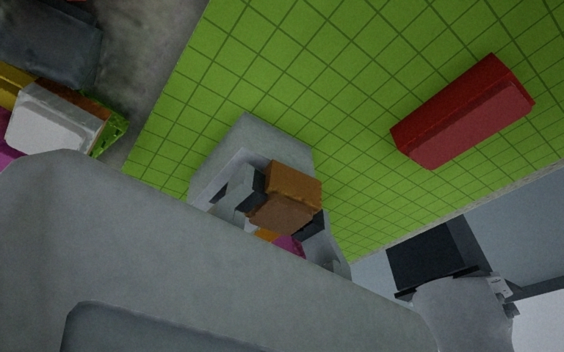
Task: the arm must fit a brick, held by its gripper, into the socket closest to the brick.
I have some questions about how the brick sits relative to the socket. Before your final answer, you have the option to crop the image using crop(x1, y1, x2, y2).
crop(190, 40, 450, 300)
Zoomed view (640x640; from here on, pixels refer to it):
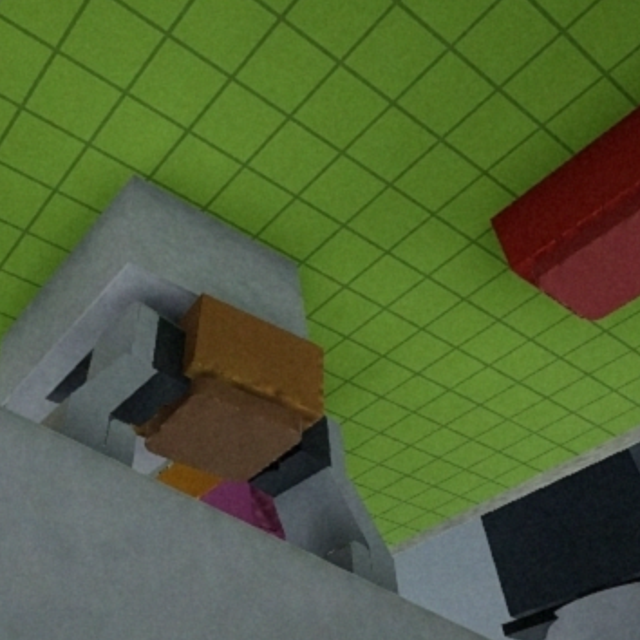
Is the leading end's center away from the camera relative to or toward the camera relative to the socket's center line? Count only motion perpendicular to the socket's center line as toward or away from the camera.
toward
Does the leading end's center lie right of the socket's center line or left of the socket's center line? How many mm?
right, 23.0 mm
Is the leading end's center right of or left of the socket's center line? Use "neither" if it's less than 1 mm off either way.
right
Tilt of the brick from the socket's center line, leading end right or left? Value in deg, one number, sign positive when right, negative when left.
7.2
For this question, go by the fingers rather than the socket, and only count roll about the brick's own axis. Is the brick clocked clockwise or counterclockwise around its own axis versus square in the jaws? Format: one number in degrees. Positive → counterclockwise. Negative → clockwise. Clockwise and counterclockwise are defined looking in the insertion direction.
9.8
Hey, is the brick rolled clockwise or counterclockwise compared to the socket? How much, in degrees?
counterclockwise, 7.3 deg
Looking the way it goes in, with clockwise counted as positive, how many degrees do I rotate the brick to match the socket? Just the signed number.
+7.3
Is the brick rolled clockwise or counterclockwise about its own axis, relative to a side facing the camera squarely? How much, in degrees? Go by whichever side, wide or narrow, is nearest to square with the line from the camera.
clockwise, 26.9 deg
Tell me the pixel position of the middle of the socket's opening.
(135, 388)
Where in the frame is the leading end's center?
(229, 356)
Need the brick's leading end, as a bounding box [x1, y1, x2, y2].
[140, 291, 324, 410]
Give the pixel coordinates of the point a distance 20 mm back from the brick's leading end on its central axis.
(222, 428)
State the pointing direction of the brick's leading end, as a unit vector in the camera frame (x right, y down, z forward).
[0.08, -0.76, 0.65]
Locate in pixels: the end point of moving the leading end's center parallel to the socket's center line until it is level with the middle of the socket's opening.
(228, 343)
